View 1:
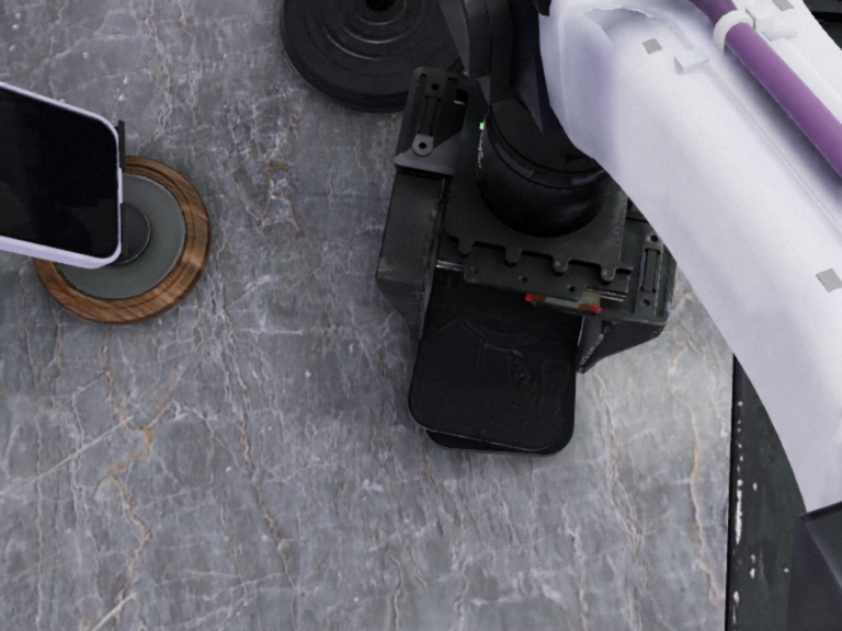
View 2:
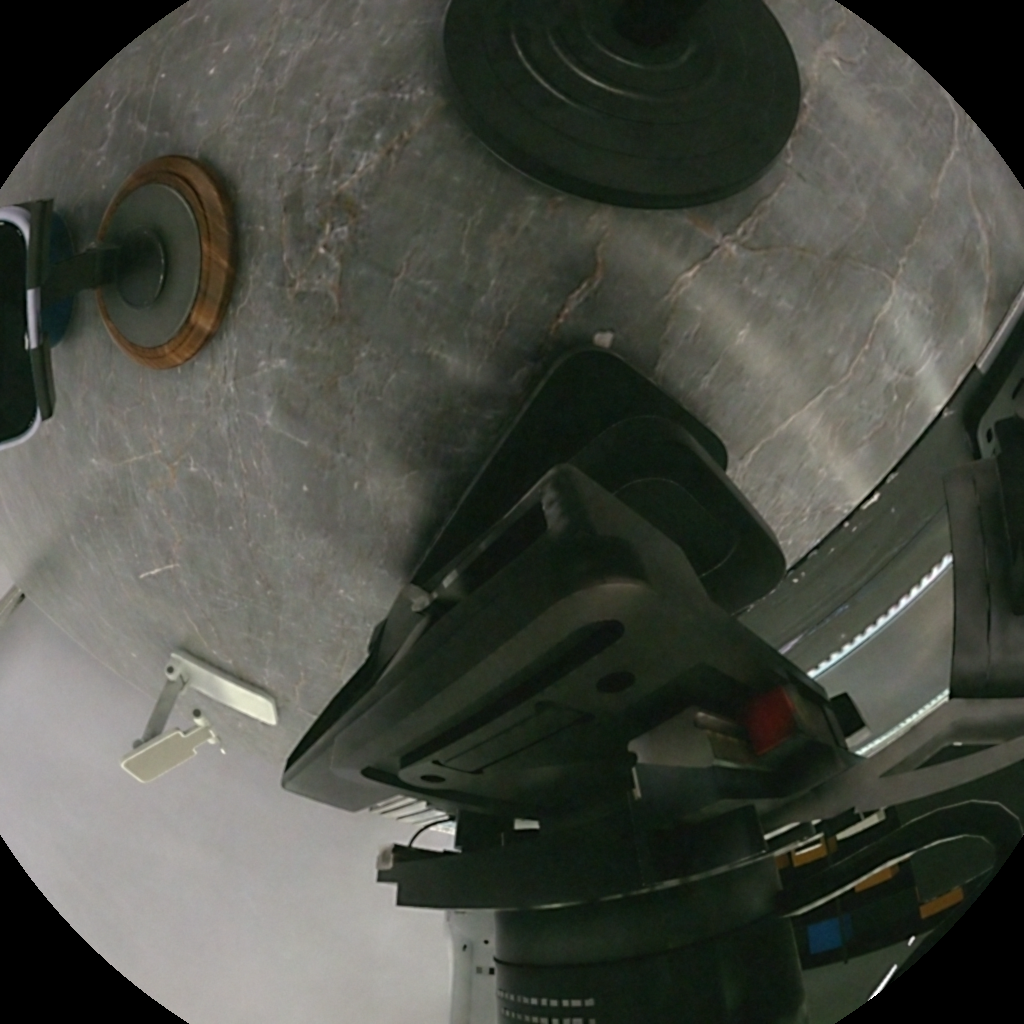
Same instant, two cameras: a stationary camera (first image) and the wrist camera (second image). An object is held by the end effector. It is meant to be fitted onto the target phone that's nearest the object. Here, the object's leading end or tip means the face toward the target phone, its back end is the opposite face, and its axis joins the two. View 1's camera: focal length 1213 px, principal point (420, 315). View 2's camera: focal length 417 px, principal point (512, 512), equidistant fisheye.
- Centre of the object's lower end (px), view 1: (508, 288)

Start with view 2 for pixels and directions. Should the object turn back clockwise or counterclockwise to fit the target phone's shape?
counterclockwise

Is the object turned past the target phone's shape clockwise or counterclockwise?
clockwise

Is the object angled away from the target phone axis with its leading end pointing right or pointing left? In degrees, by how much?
Right, 3 degrees

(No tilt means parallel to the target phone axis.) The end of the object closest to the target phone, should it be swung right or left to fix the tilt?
It should be swung left.
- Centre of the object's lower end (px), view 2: (544, 607)
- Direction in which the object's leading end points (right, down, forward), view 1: [-0.01, 0.14, 0.99]
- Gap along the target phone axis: 29.0 mm
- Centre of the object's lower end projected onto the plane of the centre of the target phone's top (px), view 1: (505, 305)
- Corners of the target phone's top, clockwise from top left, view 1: (444, 165), (582, 174), (570, 452), (423, 442)
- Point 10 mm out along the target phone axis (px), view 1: (506, 298)
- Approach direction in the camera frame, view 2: [0.05, -0.57, 0.82]

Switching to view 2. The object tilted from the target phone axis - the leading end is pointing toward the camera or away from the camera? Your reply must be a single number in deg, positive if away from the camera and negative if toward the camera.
-8

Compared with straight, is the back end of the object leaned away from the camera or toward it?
Away from the camera
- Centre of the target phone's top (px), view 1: (505, 304)

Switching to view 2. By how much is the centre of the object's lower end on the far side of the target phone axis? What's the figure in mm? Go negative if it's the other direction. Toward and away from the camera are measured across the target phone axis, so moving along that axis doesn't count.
0.6
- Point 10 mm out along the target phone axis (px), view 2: (545, 568)
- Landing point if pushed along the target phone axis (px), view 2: (544, 552)
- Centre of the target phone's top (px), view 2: (545, 551)

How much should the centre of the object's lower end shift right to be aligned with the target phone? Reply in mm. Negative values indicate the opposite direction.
0.4

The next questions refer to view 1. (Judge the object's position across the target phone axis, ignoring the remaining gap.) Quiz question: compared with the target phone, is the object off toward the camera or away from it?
Toward it

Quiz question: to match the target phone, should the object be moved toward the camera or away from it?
Away from it

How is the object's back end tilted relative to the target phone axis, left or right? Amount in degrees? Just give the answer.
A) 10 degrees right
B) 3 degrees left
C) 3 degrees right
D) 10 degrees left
C

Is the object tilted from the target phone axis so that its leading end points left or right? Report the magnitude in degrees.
Left, 3 degrees
